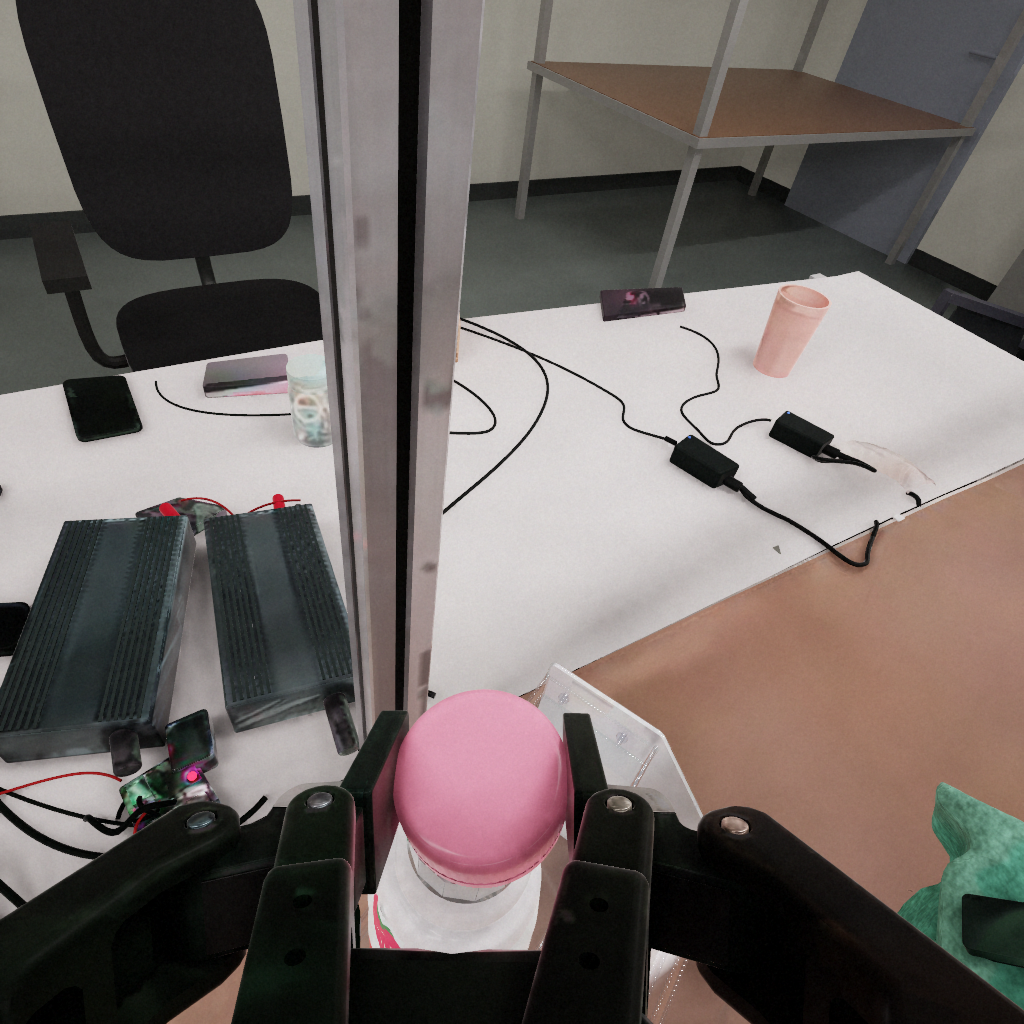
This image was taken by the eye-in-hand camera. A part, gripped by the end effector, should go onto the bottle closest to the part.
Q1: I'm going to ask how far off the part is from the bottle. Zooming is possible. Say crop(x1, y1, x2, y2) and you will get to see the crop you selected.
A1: crop(300, 650, 630, 980)
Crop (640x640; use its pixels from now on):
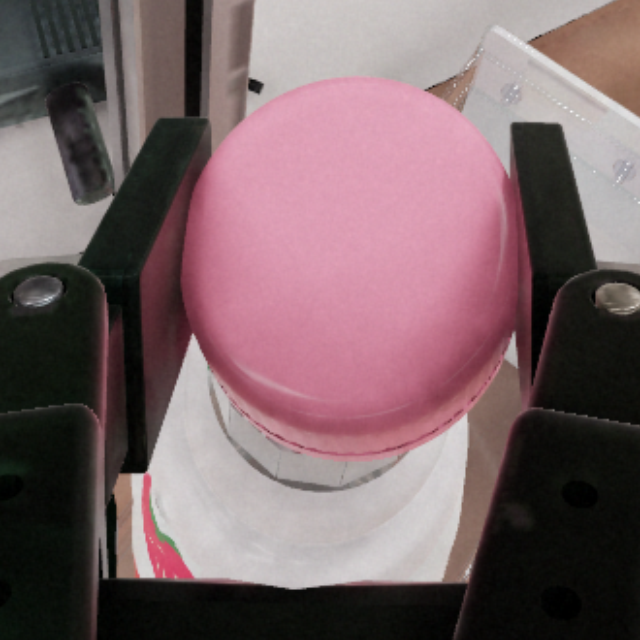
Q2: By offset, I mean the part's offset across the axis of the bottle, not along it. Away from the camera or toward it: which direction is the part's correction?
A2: Away from the camera.
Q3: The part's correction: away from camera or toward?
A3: Away from the camera.
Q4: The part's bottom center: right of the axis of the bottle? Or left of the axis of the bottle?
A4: right
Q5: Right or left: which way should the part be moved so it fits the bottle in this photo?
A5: left
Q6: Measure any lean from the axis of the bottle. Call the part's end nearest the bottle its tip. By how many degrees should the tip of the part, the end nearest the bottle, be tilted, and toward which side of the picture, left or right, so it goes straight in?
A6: 7° to the left
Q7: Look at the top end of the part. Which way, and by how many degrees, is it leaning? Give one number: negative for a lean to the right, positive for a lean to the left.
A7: +7°
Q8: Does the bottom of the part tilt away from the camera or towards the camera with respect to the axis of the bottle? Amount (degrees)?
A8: away, 7 degrees
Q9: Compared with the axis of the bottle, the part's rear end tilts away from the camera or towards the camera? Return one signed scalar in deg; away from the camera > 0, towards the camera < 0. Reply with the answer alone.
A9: -7
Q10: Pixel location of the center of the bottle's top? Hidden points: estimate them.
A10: [332, 325]
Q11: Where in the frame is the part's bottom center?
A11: [357, 275]
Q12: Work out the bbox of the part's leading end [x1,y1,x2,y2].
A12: [195, 119, 519, 461]
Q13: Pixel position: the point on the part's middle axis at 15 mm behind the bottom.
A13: [351, 236]
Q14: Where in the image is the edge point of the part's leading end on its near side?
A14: [319, 458]
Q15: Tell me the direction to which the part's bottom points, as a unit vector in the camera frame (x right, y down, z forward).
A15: [0.01, 0.64, 0.77]
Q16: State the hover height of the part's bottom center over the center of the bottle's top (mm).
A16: 29 mm
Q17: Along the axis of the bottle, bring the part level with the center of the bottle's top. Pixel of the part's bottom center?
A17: [338, 357]
